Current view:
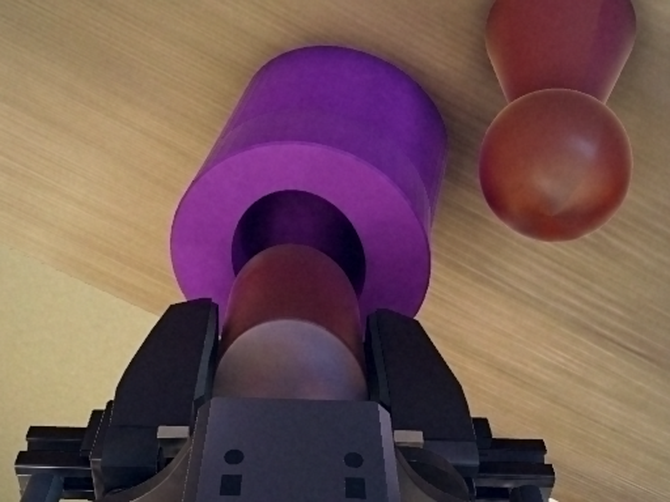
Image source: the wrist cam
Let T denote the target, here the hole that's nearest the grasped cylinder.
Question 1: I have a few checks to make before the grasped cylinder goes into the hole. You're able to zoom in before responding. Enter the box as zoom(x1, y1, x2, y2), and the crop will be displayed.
zoom(120, 120, 450, 450)
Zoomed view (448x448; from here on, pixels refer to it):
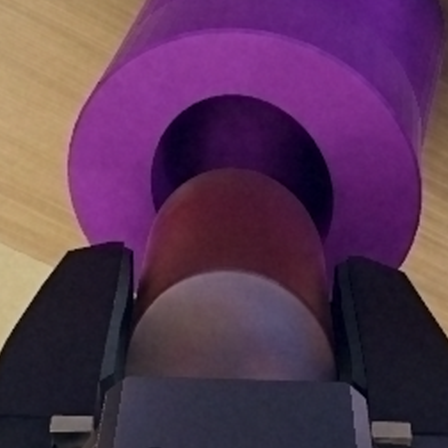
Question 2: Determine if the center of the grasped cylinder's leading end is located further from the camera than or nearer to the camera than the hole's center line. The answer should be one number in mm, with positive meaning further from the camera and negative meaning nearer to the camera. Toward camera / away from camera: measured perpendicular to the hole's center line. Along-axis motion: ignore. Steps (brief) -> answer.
Leading end at (235, 267), hole at (241, 196)
Gap along the axis ≈ 4.9 mm
Pushed straight in, it lands at (239, 253)
Its miss has a component of 55.7 px further from the camera
Scale that way ≈ 4.27 px/mm
Offset = 55.7 / 4.27 = 13.0 mm
Answer: 13.0
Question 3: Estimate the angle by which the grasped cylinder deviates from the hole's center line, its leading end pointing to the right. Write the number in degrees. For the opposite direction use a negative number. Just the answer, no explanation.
-6
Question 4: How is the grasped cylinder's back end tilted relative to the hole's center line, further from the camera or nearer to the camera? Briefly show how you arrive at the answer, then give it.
Leading end at (235, 267)
30 mm back along its center line: (232, 353)
If it were straight, that would be at (208, 370)
The difference has a component of 20.8 px nearer to the camera
At about 4.54 px/mm, that's 20.8 / 4.54 = 4.6 mm
Its back end leans asin(4.6 / 30) = 9° that way, so its leading end points further from the camera
Answer: Nearer
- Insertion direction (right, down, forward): [0.11, -0.50, 0.86]
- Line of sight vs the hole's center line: 33 degrees
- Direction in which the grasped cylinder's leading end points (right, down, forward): [-0.03, -0.40, 0.92]
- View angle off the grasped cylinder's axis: 28 degrees
